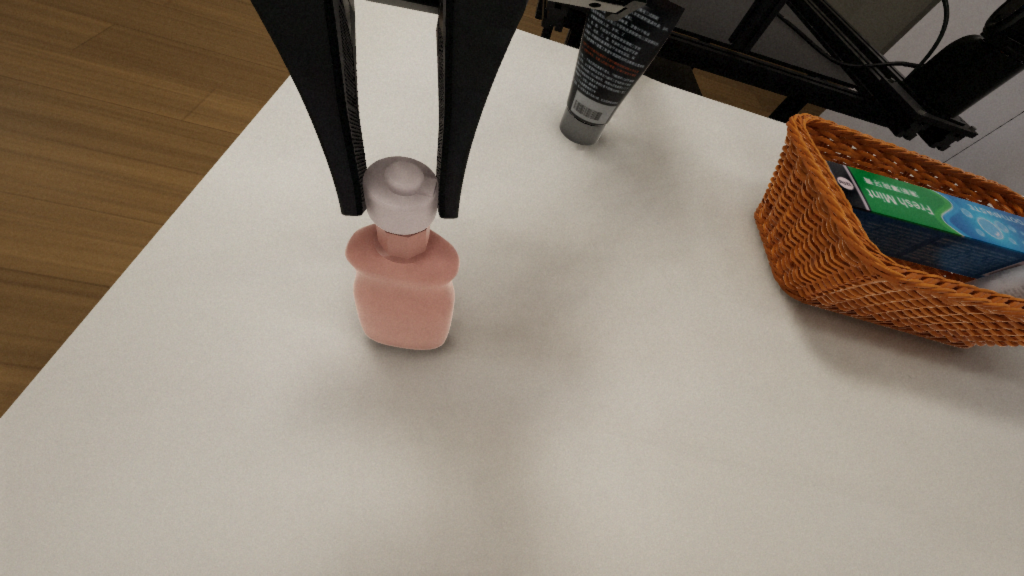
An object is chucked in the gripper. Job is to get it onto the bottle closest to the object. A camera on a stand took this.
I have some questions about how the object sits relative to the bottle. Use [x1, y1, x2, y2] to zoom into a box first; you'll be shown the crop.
[340, 140, 470, 270]
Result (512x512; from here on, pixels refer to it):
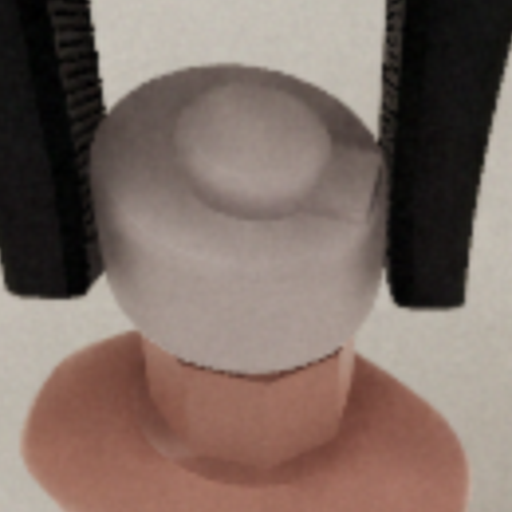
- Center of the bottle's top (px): [249, 301]
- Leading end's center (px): [246, 270]
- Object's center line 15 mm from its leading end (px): [242, 158]
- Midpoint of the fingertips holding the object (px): [249, 285]
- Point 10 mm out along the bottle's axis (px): [248, 226]
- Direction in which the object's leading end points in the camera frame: [-0.25, 0.46, 0.86]
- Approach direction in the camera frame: [-0.24, 0.51, 0.83]

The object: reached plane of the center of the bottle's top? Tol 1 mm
Yes
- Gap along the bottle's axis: 1.0 mm
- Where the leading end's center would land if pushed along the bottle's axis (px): [246, 277]

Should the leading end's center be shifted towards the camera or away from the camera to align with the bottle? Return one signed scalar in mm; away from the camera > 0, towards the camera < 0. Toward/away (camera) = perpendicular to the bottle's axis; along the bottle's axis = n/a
-3.1

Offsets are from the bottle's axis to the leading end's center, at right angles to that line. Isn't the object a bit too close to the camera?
No

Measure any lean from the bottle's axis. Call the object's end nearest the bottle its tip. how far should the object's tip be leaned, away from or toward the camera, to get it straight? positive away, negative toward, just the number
-3°
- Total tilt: 3°
